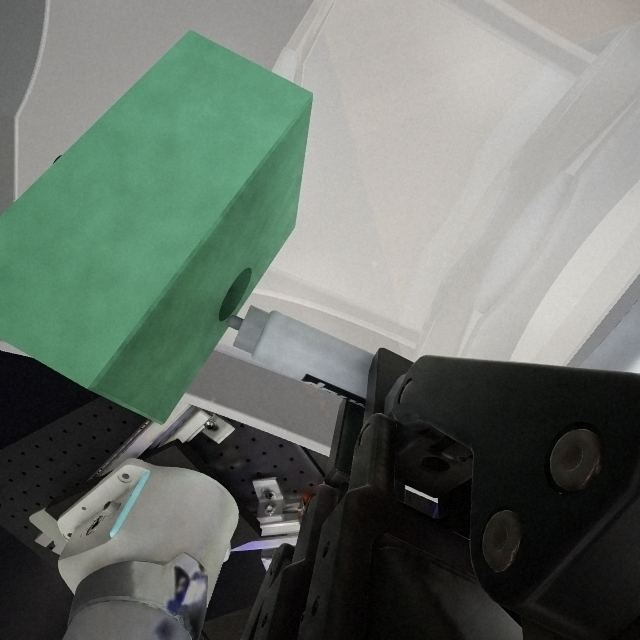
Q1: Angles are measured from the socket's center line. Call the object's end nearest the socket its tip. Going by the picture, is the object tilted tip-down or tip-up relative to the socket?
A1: tip-down
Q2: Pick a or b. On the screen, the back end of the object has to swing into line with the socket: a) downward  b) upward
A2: a
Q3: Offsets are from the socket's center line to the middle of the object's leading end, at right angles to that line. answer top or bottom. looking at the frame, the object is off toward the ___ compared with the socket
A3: bottom
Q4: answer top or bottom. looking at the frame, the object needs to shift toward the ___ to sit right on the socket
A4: top
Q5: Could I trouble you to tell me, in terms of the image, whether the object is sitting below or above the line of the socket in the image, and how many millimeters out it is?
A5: Below, 8.3 mm
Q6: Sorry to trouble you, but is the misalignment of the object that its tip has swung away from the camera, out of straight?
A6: No
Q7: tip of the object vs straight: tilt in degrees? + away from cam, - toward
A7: -10.6°
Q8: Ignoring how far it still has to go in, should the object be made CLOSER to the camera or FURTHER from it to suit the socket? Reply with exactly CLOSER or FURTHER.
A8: FURTHER
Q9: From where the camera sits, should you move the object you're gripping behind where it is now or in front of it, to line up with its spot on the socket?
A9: Behind
